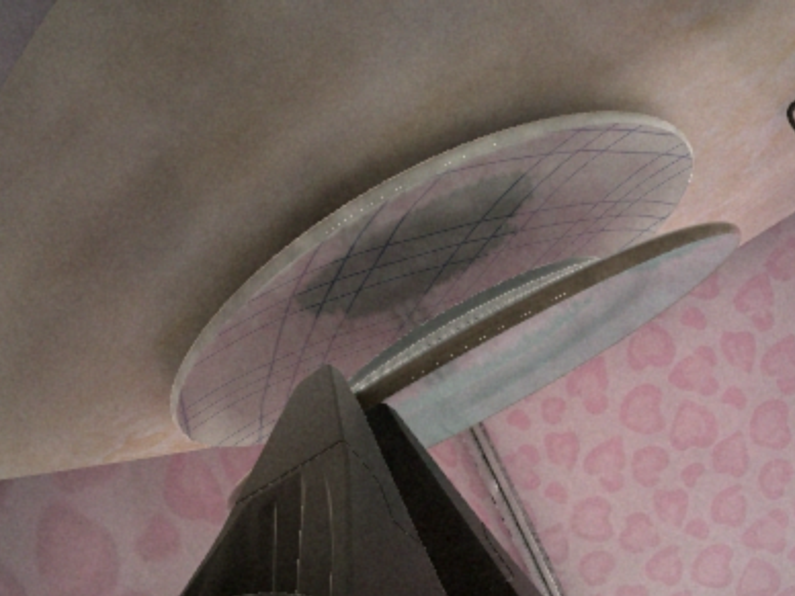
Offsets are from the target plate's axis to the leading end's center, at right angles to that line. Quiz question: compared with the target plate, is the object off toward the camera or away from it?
Toward it
